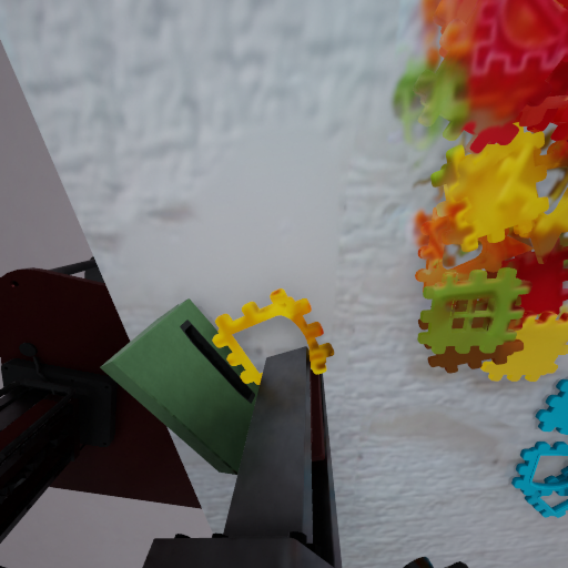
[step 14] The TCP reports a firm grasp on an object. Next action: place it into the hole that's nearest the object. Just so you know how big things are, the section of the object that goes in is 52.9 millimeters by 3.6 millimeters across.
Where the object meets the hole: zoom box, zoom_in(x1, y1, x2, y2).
zoom_in(150, 250, 350, 450)
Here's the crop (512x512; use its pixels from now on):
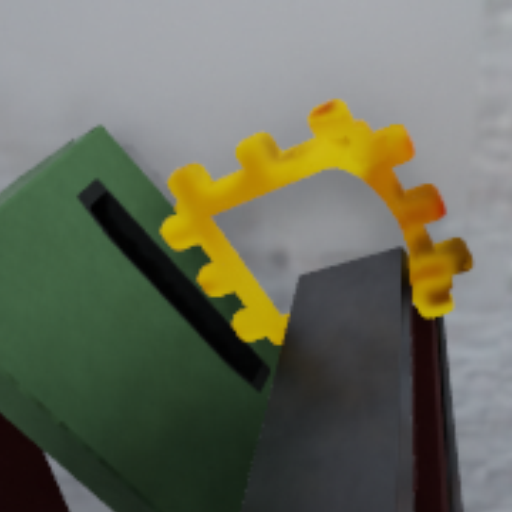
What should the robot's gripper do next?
Swing the object's tail end 5° down in the image and 18° towards the camera, pivoting on its leading end. Then guide it straight in.
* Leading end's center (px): (204,285)
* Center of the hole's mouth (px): (181,292)
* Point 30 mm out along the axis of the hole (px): (277,266)
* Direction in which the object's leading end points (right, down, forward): [-0.89, 0.40, 0.23]
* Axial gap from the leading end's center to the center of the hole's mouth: 9 mm
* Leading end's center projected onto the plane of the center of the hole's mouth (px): (179,291)
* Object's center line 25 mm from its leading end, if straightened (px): (288,262)
